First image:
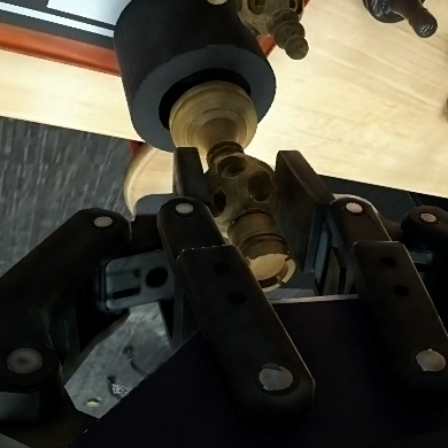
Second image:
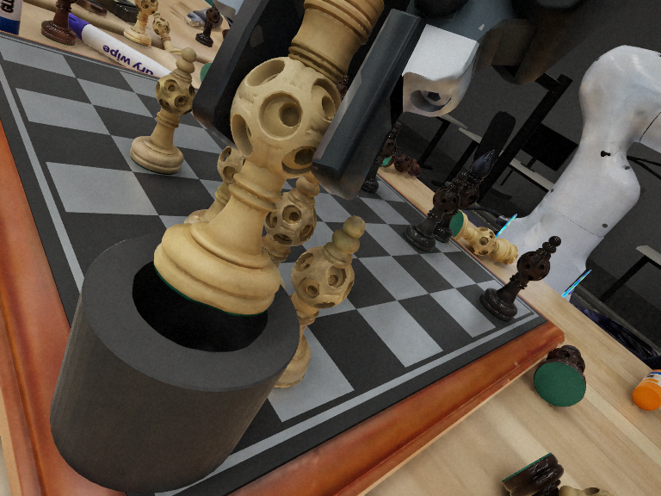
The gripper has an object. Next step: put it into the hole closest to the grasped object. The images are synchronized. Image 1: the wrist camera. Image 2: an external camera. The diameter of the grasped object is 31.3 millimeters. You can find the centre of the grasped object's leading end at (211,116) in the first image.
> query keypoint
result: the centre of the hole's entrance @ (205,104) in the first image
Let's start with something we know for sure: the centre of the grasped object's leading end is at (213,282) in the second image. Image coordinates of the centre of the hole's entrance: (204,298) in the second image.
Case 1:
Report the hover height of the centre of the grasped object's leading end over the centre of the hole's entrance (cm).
0.61
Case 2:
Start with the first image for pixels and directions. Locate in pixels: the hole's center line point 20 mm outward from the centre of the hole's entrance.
(220,145)
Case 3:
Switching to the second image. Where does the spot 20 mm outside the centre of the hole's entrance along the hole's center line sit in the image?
(231,238)
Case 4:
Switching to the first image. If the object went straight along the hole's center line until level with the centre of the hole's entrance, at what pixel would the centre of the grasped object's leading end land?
(206,104)
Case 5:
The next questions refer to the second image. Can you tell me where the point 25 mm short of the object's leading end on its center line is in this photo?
(255,195)
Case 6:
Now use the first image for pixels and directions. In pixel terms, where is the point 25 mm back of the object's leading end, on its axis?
(226,158)
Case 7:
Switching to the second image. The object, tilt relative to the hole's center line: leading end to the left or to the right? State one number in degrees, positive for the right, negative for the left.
-1
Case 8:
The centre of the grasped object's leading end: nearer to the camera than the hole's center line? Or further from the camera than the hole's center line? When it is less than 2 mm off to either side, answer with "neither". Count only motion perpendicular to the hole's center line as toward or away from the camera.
neither
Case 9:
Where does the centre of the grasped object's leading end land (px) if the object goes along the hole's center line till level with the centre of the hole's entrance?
(206,299)
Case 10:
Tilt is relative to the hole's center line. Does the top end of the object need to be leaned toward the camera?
Yes
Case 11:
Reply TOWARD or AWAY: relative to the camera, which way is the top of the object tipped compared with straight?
AWAY
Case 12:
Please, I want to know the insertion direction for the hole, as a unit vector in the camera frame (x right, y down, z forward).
[-0.46, 0.77, 0.44]
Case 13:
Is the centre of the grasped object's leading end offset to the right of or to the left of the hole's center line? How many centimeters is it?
0.04 cm right
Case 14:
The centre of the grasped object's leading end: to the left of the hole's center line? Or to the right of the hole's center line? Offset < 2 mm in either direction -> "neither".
neither
